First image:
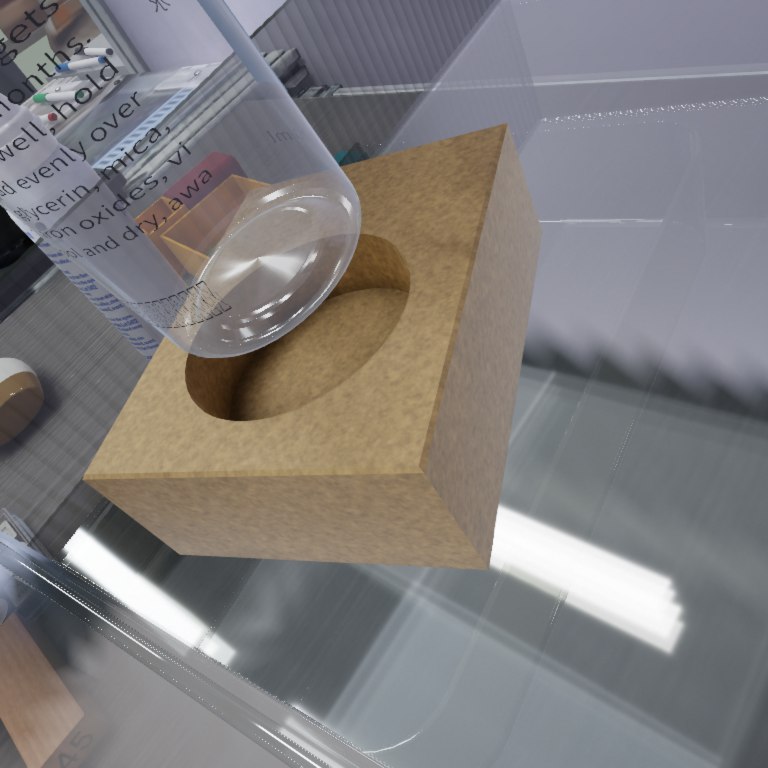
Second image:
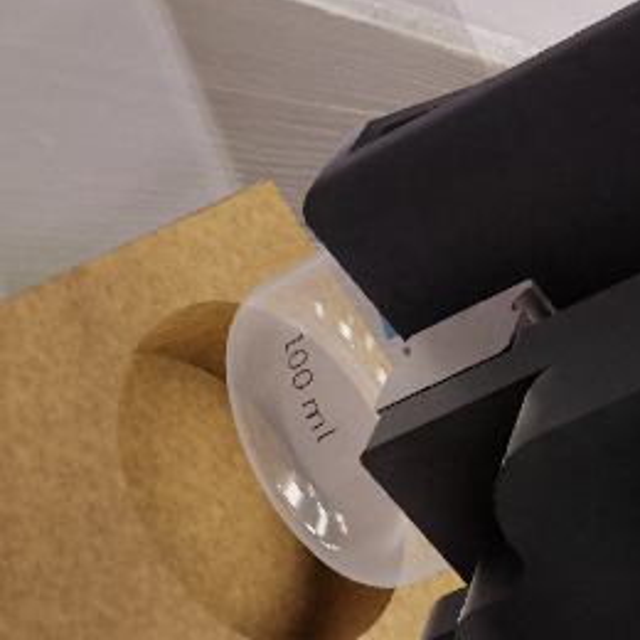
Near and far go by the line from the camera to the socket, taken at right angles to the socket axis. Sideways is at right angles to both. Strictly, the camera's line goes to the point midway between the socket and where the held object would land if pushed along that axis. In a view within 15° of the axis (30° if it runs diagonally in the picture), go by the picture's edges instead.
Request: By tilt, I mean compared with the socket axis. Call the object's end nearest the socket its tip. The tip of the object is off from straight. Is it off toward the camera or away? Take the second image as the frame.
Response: toward

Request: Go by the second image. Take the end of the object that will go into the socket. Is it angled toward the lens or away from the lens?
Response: Toward the lens

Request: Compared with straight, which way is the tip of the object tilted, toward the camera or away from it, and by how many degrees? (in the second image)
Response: Toward the camera, 8°

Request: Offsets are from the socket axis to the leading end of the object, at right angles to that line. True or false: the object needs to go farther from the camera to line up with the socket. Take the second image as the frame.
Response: True
